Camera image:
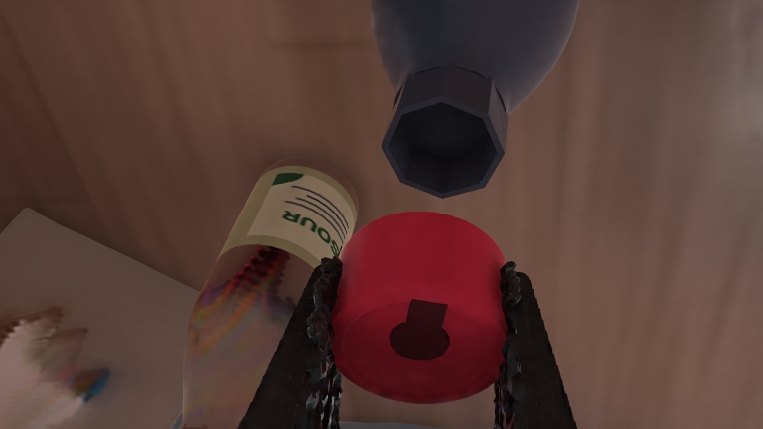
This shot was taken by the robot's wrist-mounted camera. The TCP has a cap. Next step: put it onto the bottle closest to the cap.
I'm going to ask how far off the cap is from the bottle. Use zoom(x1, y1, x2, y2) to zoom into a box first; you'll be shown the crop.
zoom(230, 0, 600, 370)
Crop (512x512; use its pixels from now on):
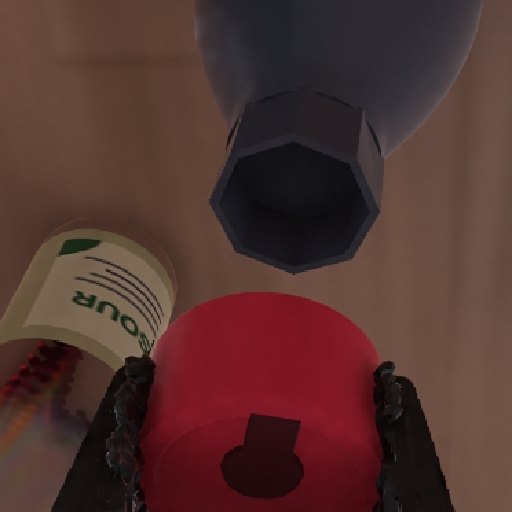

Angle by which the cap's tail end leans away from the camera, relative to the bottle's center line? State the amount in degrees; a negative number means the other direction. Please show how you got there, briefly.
Leading end at (266, 377)
10 mm back along its center line: (262, 432)
If it were straight, that would be at (255, 431)
The difference has a component of 0.4 px away from the camera
At about 5.15 px/mm, that's 0.4 / 5.15 = 0.1 mm
Its tail end leans asin(0.1 / 10) = 1° that way, so its leading end points toward the camera
So: 1

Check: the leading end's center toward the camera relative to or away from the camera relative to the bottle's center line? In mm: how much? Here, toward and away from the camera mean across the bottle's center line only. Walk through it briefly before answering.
Leading end at (266, 377), bottle at (293, 207)
Gap along the axis ≈ 30.7 mm
Pushed straight on, it lands at (292, 244)
Its miss has a component of 36.5 px away from the camera
Scale that way ≈ 5.1 px/mm
Offset = 36.5 / 5.1 = 7.2 mm
So: Away, 7.2 mm
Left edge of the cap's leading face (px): (150, 361)
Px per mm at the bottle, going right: 6.4
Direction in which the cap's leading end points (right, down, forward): [0.10, -0.66, 0.75]
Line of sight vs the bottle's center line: 35 degrees
